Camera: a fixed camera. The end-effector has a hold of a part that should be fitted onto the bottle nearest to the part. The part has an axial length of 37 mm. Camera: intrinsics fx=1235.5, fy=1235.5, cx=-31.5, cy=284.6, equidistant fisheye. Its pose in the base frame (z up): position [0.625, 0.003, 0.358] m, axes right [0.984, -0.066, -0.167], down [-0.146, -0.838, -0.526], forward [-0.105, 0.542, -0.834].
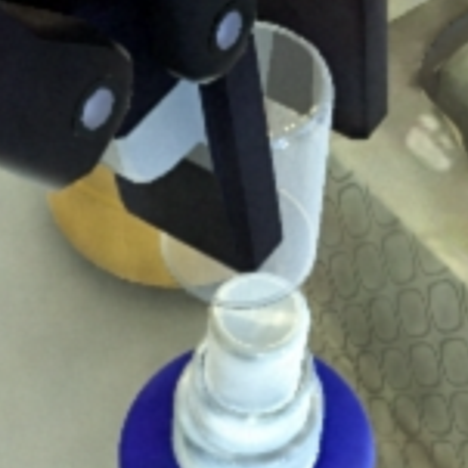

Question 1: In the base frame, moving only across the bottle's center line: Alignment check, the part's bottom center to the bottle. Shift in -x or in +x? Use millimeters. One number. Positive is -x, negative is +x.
-3.2

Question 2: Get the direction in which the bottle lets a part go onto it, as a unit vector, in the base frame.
[0.00, 0.00, -1.00]

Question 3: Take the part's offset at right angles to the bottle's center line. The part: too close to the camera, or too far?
Too far

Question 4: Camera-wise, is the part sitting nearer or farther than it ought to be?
farther

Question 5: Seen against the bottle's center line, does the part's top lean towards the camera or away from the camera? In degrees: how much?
Towards, 2°

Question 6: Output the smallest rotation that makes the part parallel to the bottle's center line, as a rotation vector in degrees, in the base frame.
[-2, -1, 0]
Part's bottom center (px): (238, 241)
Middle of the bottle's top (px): (258, 312)
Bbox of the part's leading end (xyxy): [160, 176, 315, 309]
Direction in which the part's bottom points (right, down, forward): [0.15, 0.50, 0.85]
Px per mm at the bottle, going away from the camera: 5.5
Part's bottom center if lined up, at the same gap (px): (262, 249)
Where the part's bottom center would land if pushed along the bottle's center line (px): (236, 304)
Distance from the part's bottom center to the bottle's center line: 3.8 mm
